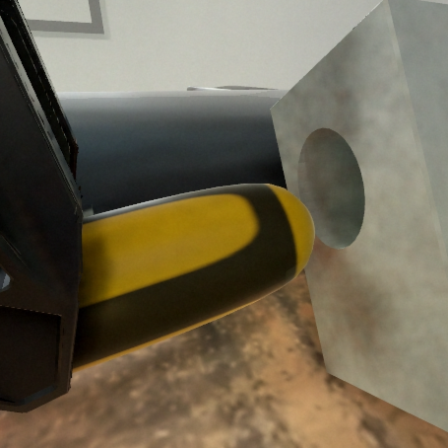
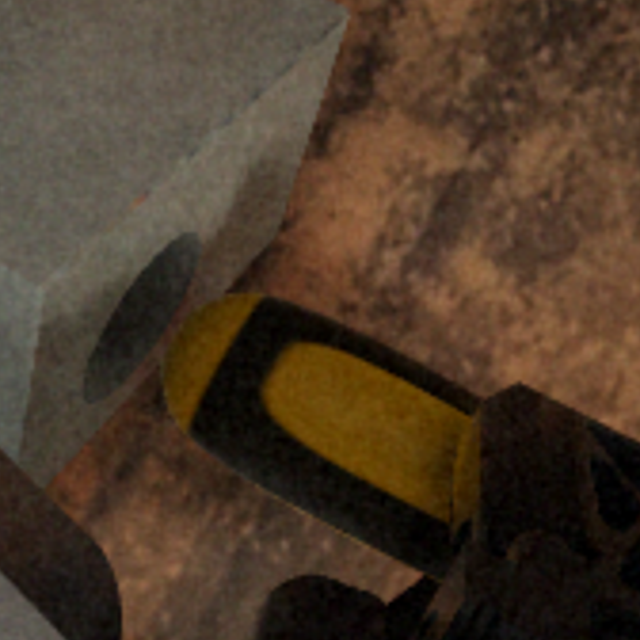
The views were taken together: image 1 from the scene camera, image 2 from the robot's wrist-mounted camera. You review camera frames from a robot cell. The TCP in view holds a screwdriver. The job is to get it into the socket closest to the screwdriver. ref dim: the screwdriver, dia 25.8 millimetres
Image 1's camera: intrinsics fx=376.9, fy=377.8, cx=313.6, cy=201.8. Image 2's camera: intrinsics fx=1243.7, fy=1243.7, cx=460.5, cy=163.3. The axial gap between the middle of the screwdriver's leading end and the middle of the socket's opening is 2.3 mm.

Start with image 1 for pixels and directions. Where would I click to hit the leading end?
(307, 222)
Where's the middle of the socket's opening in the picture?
(326, 189)
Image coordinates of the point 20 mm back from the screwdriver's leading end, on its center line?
(224, 247)
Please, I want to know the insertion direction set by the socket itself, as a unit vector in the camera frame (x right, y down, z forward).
[0.86, -0.16, 0.49]
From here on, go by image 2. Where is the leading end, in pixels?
(173, 334)
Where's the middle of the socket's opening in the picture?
(144, 317)
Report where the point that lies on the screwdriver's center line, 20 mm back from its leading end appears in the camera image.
(297, 401)
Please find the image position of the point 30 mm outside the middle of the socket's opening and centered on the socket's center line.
(334, 430)
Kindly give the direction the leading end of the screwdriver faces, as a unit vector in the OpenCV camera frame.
[-0.88, -0.47, 0.03]
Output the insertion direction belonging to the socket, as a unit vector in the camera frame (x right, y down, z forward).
[-0.87, -0.48, 0.12]
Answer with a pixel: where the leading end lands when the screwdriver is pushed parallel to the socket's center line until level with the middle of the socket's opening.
(160, 326)
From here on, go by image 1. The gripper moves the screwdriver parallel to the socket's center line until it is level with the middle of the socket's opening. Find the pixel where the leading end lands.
(316, 220)
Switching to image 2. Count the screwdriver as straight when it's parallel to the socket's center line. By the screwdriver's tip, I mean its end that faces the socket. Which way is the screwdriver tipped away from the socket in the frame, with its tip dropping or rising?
dropping
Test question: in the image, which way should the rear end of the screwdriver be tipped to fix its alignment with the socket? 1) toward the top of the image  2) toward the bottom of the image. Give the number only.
2
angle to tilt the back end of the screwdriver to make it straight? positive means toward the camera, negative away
+4°
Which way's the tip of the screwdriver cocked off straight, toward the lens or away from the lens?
Toward
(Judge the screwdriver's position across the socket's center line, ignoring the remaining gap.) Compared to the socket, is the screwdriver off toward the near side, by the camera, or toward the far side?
Toward the far side, 9.8 mm.
